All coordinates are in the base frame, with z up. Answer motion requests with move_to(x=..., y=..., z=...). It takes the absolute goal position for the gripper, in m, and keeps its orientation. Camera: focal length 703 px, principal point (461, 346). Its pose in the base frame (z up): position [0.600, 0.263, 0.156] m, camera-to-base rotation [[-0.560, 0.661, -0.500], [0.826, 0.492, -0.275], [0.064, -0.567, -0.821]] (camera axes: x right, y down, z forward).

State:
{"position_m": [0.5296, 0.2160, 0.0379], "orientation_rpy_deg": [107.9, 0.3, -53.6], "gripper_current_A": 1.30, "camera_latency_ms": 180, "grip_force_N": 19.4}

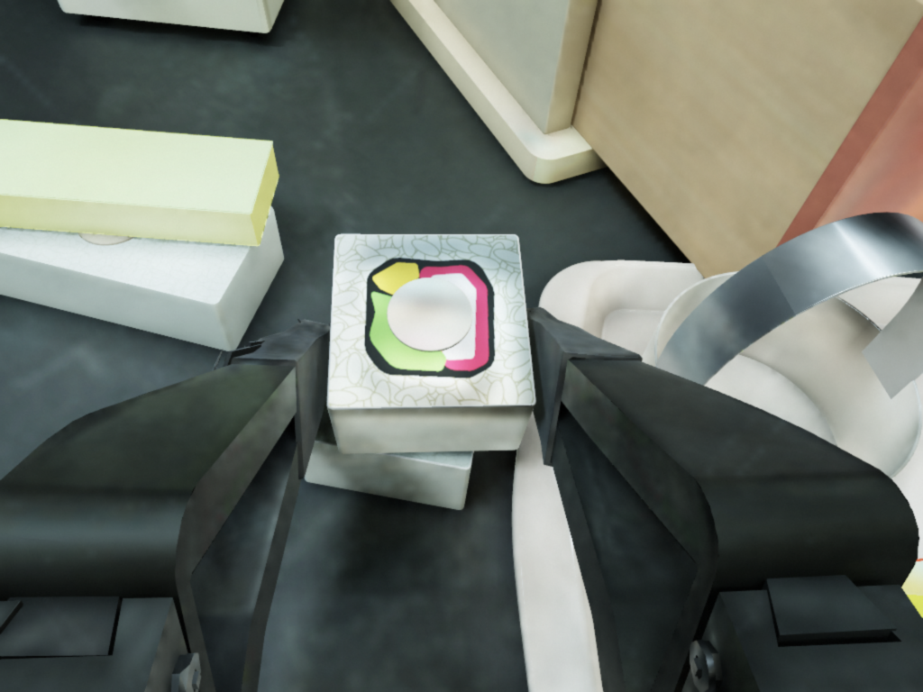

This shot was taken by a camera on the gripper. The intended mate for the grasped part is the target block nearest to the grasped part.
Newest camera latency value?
180 ms

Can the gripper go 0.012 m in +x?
move_to(x=0.5416, y=0.2160, z=0.0379)
